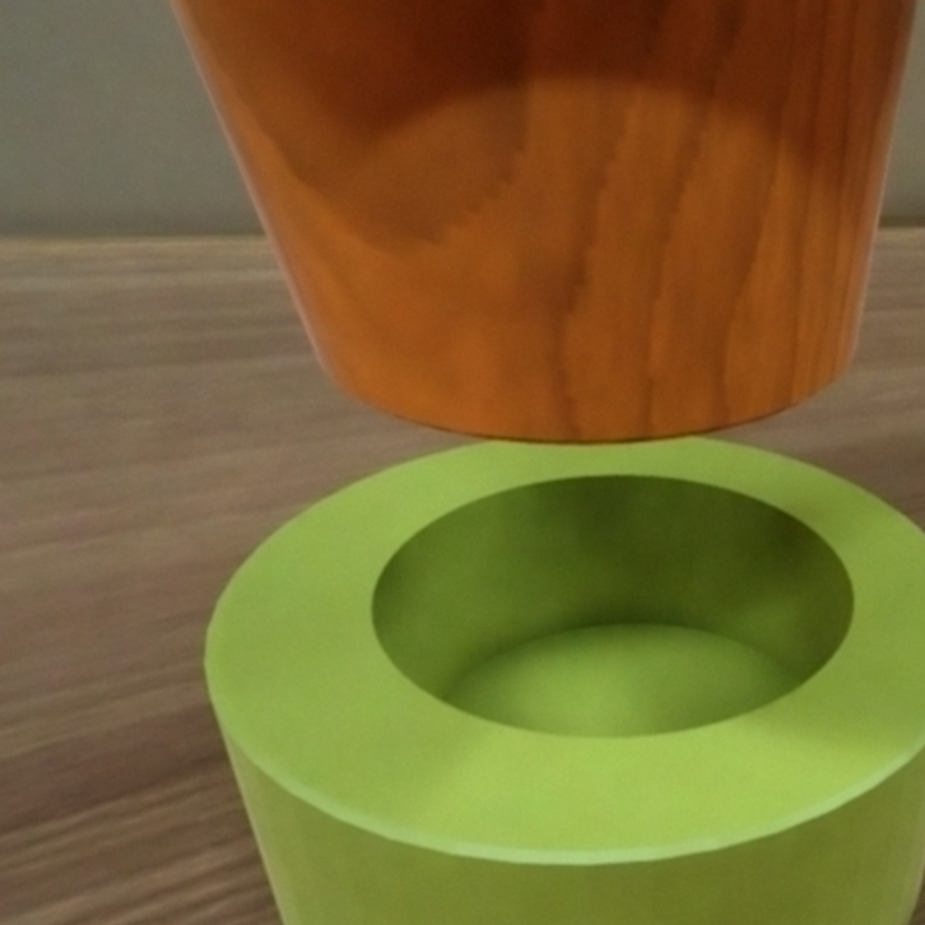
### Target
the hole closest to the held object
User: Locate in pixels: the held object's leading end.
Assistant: [605, 340]

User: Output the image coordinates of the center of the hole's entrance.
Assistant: [627, 581]

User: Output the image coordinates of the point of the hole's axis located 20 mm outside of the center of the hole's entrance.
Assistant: [625, 414]

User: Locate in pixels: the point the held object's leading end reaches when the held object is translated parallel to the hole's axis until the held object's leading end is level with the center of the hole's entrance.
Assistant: [612, 615]

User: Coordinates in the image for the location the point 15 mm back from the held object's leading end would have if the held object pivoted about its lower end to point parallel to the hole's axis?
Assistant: [600, 159]

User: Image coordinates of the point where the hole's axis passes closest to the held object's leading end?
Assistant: [623, 316]

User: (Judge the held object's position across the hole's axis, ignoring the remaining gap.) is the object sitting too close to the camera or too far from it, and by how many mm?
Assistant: too close to the camera, 6.4 mm

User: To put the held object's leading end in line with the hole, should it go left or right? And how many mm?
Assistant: 1.7 mm right

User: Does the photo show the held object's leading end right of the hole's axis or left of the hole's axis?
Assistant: left

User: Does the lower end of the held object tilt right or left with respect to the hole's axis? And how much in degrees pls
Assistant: 3.6° right

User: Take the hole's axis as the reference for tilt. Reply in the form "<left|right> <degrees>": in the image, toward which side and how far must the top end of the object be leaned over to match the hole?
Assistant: right 3.6
